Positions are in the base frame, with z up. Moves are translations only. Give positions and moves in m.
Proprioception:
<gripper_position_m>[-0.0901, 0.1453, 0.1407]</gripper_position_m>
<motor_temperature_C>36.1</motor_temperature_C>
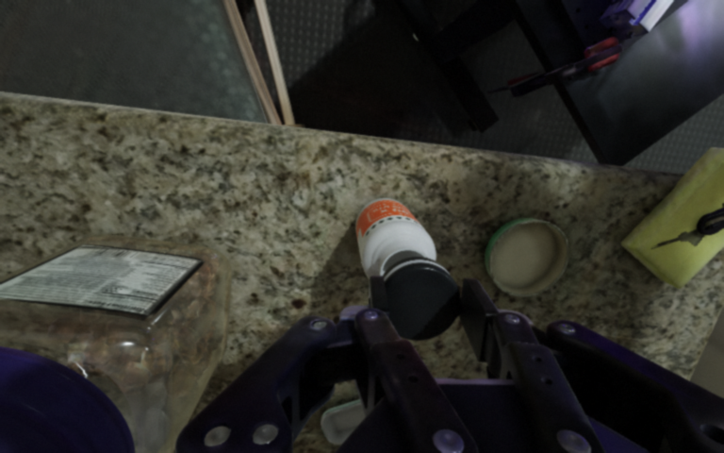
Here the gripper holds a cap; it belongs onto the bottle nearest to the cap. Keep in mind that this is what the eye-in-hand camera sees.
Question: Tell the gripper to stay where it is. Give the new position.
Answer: [-0.0901, 0.1453, 0.1407]
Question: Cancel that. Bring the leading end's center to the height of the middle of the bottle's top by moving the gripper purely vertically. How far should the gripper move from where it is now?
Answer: [0.0000, 0.0000, -0.0288]
